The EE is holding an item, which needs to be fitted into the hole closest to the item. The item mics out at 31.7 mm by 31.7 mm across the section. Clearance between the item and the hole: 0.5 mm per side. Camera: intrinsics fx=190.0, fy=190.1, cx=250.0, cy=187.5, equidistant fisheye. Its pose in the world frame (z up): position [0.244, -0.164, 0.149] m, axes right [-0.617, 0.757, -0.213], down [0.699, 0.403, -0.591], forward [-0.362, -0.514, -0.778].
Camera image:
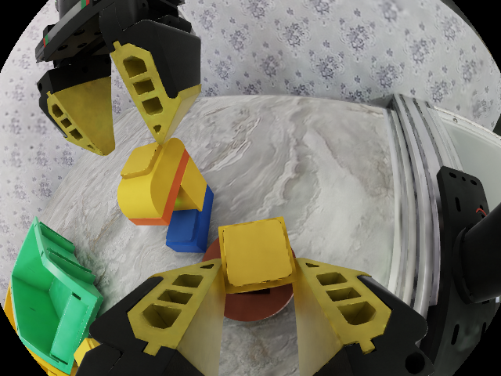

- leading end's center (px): (256, 265)
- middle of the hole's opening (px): (245, 270)
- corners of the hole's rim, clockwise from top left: (224, 249), (269, 247), (270, 293), (221, 293)
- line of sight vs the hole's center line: 18°
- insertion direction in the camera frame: [0.21, 0.59, 0.78]
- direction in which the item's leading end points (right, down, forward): [0.04, 0.52, 0.85]
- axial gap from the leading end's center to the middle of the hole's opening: 8.7 mm
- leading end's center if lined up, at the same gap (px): (242, 268)
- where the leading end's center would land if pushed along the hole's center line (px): (259, 268)

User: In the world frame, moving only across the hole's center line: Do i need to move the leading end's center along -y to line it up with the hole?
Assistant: yes

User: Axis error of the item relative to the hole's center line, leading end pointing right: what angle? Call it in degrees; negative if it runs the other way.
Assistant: -10

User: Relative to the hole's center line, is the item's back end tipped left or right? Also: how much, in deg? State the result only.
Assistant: 10° right

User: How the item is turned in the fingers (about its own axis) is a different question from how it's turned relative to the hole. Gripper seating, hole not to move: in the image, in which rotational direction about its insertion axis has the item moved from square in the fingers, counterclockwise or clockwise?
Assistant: Counterclockwise

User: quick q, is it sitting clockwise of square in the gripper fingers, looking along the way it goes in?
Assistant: no

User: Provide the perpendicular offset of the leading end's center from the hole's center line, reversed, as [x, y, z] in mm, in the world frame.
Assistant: [6.9, -6.3, 0.0]

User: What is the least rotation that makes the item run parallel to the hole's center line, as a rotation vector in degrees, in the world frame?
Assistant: [12, 2, 0]

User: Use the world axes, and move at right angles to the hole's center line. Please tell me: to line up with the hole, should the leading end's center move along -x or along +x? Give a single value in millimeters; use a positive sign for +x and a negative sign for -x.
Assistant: 6.9

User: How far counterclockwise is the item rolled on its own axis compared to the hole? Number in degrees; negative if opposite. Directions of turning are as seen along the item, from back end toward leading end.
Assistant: 10

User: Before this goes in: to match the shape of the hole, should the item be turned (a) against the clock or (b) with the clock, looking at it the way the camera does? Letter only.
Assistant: b

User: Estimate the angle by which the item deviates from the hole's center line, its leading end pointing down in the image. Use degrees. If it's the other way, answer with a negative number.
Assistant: -6

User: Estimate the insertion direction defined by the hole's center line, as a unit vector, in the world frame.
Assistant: [0.00, 0.00, -1.00]

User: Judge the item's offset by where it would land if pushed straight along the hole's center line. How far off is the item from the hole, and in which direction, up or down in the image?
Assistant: 1.4 mm up
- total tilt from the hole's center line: 12°
